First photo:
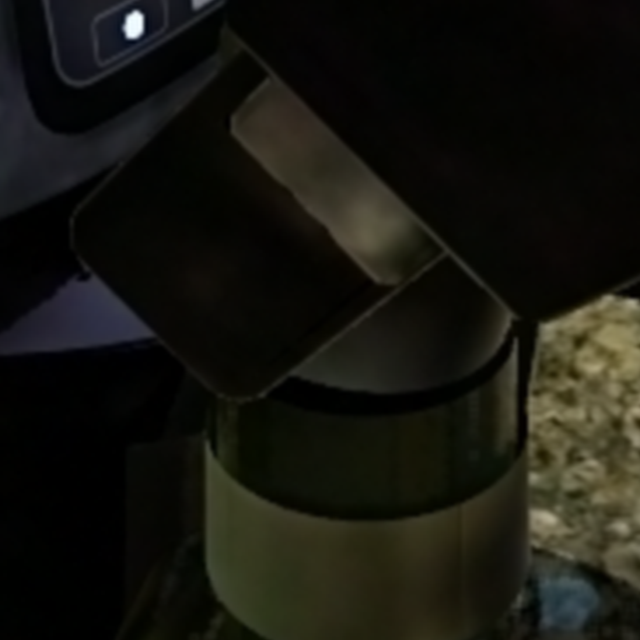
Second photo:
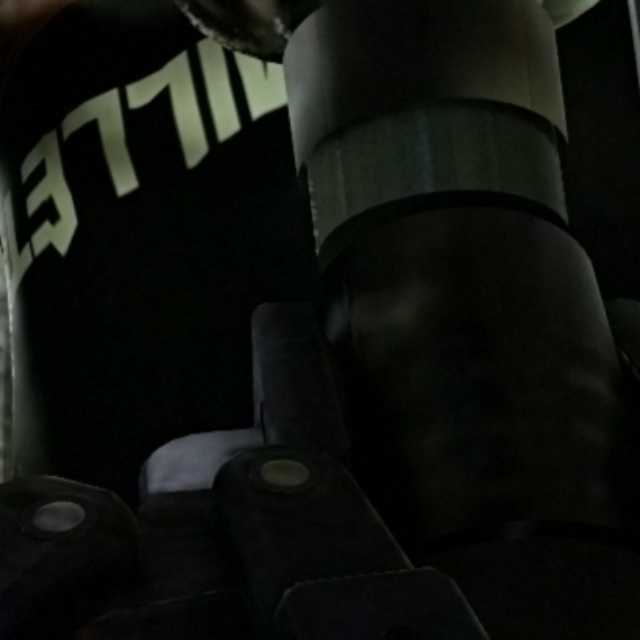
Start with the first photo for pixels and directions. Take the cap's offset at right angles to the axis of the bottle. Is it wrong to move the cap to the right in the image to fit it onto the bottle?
No
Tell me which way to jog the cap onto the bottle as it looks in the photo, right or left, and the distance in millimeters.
Right, 1.9 millimeters
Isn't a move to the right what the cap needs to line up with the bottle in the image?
Yes
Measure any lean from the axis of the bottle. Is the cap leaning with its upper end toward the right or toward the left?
Its upper end is leaning toward the right.
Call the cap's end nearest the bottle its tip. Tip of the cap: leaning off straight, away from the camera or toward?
Away
